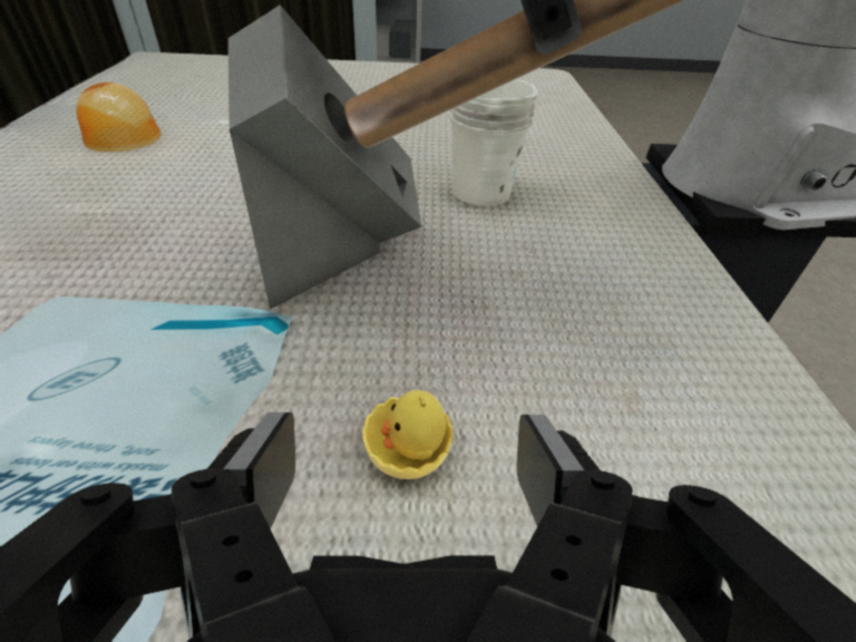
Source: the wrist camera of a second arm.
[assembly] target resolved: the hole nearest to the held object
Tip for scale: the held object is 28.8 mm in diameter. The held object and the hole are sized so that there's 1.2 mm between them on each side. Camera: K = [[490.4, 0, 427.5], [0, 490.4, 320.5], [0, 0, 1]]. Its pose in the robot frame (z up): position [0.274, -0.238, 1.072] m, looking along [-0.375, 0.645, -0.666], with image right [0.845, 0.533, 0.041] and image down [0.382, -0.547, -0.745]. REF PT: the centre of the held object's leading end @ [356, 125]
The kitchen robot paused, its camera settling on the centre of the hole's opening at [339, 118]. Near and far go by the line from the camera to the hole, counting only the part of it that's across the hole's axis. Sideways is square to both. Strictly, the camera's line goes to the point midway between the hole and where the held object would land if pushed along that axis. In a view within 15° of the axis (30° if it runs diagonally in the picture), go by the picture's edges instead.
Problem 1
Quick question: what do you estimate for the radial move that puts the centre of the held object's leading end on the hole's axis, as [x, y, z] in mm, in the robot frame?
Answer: [-7.7, 9.2, 5.0]
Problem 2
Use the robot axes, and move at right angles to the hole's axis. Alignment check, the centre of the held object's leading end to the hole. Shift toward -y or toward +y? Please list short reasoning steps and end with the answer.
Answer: Move toward the bottom of the picture ≈ -8.0 mm, along [0.51, 0.03, -0.86]
Move further from the camera ≈ 10.3 mm, along [-0.35, 0.92, -0.18]
y: -8.0 × 0.03 + 10.3 × 0.92 = 9.2 mm
Final answer: +y
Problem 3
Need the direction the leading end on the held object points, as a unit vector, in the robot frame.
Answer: [-0.79, -0.39, -0.48]
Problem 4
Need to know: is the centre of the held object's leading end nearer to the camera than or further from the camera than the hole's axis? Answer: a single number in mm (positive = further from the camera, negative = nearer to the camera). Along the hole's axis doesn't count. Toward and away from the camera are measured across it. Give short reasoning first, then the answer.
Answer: Leading end at [356, 125], hole at [339, 118]
Gap along the axis ≈ 12.3 mm
Pushed straight in, it lands at [340, 133]
Its miss has a component of 6.3 px nearer to the camera
Scale that way ≈ 0.62 px/mm
Offset = 6.3 / 0.62 = 10.2 mm
Final answer: -10.2
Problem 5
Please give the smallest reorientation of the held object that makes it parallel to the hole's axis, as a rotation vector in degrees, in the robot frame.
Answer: [0, 0, 0]
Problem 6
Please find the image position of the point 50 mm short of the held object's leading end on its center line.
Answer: [431, 88]
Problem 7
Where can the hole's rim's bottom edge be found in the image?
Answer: [351, 142]
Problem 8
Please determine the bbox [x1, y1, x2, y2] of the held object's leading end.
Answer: [343, 101, 369, 148]
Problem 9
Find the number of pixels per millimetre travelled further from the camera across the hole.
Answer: 0.6
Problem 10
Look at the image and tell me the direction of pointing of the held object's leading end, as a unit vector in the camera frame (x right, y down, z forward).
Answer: [-0.89, 0.27, 0.36]
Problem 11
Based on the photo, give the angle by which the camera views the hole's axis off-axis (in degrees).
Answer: 68 degrees
